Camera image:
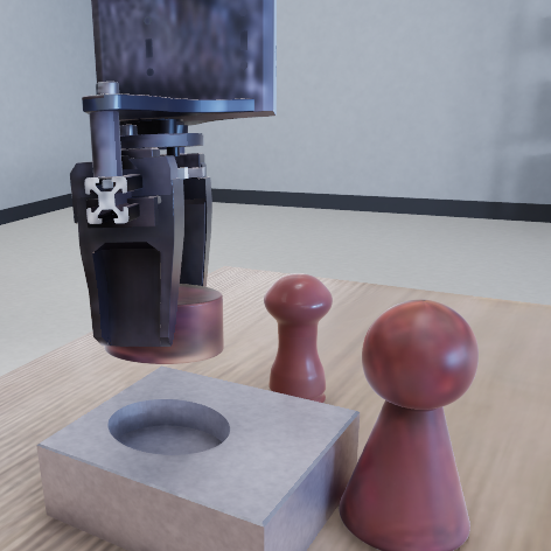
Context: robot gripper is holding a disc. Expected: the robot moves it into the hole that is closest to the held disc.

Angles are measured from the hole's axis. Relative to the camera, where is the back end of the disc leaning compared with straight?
Away from the camera

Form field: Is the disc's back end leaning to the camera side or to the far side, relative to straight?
The back end leans 6° to the far side.

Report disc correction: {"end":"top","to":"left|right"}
{"end":"top","to":"left"}

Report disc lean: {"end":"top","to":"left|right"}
{"end":"top","to":"right"}

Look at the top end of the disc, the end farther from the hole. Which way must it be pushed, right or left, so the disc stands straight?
Left
